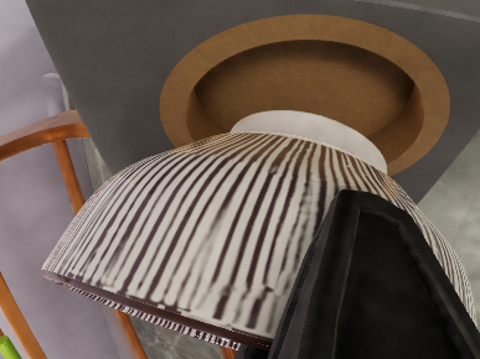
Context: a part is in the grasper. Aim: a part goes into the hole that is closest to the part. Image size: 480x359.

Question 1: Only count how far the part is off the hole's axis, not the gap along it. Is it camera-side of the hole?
No.

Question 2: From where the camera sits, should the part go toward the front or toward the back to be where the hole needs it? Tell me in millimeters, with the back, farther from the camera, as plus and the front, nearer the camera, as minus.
-1 mm

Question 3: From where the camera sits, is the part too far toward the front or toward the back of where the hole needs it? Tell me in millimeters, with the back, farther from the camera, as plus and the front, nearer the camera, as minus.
+1 mm

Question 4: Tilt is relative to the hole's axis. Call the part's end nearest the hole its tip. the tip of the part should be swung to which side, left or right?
left

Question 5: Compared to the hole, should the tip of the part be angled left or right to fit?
Left.
